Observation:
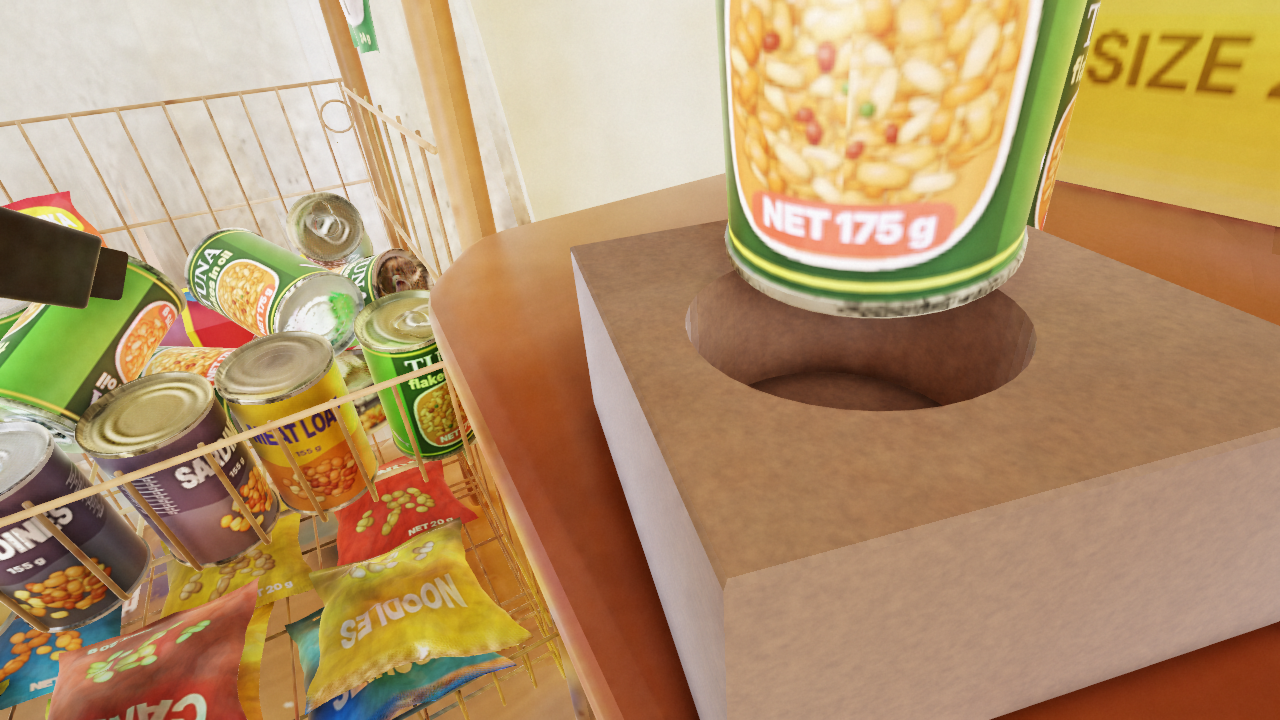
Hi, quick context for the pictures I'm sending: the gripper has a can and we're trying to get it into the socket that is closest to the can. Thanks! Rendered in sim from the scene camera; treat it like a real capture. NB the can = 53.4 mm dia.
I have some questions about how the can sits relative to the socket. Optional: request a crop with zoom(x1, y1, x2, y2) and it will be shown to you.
zoom(510, 0, 1230, 720)
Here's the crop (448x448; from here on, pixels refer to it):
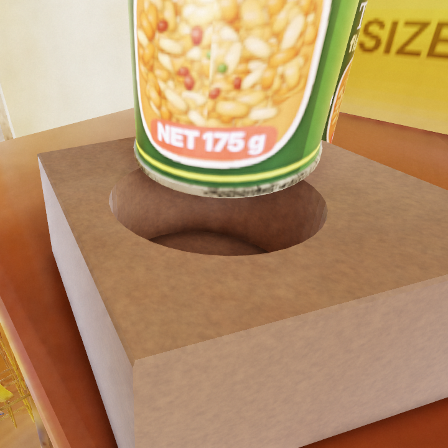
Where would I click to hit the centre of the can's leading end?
(221, 147)
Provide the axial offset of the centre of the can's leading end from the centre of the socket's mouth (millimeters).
5
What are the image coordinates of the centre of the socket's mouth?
(210, 195)
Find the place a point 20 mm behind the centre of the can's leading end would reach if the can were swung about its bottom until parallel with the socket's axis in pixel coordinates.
(228, 80)
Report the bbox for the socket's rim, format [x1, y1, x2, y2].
[110, 156, 327, 255]
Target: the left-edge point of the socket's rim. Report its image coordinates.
(112, 188)
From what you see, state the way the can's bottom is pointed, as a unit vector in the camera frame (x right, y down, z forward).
[0.15, 0.76, 0.63]
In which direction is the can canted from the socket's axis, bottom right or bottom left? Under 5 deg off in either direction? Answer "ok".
ok
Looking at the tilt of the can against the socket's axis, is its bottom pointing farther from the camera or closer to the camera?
farther
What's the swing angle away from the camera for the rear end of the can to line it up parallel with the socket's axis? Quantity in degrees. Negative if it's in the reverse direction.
8.6
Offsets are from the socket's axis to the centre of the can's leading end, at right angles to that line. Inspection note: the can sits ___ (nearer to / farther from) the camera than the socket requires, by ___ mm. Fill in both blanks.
Farther from, 24 mm
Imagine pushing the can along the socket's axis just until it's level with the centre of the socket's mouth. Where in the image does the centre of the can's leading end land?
(219, 161)
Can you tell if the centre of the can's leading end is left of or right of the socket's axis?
right
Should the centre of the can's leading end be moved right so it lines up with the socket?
no
